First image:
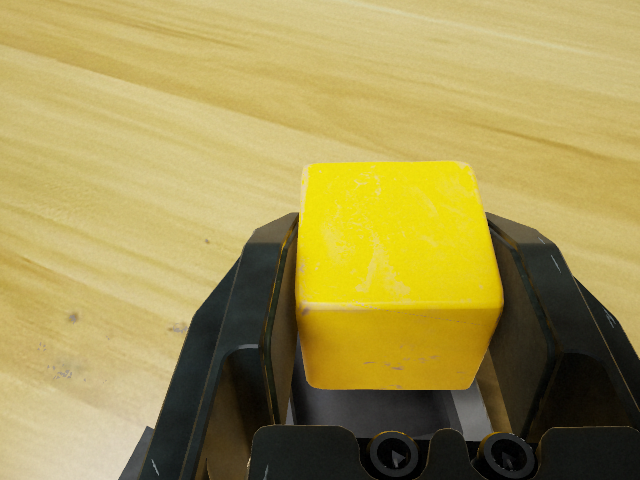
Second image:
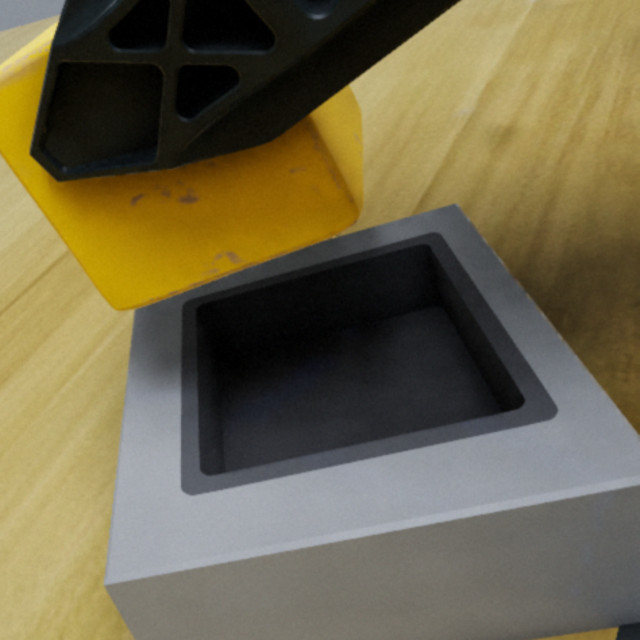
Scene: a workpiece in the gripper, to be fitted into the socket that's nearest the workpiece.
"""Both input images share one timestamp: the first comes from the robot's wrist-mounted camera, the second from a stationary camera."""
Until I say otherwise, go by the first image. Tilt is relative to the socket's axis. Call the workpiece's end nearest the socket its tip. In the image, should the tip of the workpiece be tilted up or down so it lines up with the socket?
up
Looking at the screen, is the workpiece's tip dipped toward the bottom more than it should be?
Yes
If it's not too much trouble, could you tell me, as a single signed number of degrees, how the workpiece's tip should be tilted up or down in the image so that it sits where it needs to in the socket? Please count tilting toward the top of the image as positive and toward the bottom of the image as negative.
+11°
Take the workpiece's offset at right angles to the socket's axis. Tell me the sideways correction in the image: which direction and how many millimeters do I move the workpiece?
Left, 6.7 mm
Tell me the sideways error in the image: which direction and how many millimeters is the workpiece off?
Right, 6.7 mm
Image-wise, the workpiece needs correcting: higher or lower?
Lower
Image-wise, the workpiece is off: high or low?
High
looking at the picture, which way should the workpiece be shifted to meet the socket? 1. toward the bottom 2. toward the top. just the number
1
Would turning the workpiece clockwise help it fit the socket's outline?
No.
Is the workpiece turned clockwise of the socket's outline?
Yes.
